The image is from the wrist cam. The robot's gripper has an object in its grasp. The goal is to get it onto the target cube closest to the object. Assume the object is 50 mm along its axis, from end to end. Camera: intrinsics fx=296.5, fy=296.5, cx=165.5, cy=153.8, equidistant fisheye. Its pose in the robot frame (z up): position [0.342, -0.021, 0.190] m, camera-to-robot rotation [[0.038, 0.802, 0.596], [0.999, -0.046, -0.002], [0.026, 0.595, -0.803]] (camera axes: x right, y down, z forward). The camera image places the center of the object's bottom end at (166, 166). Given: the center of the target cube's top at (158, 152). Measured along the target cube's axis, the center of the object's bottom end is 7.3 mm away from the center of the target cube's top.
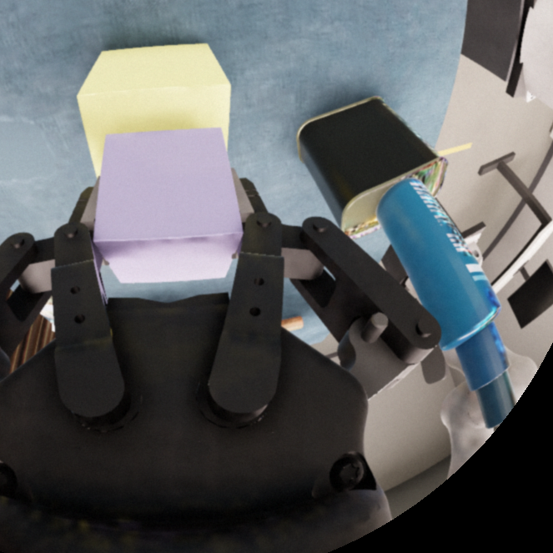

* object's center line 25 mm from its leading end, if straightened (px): (167, 203)

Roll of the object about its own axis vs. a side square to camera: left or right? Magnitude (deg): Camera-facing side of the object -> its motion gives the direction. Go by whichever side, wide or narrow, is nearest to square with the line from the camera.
1° left
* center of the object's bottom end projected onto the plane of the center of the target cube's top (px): (165, 157)

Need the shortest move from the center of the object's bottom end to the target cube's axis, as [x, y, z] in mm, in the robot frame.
[-3.1, -3.5, 0.0]

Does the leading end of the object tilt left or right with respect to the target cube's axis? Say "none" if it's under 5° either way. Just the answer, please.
none
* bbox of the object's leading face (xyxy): [105, 126, 221, 196]

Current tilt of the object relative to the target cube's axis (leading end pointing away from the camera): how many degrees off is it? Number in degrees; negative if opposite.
-13

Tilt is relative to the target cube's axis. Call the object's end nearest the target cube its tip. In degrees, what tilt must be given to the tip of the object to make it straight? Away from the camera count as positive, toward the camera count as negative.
+13°

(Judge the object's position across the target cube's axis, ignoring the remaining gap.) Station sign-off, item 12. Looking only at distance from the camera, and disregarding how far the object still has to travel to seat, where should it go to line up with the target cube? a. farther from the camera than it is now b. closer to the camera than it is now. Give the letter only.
b
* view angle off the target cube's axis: 36°
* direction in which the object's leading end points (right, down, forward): [-0.04, -0.76, 0.65]

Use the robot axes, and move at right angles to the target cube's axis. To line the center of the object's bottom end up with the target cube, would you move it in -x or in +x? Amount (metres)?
0.003 m -x
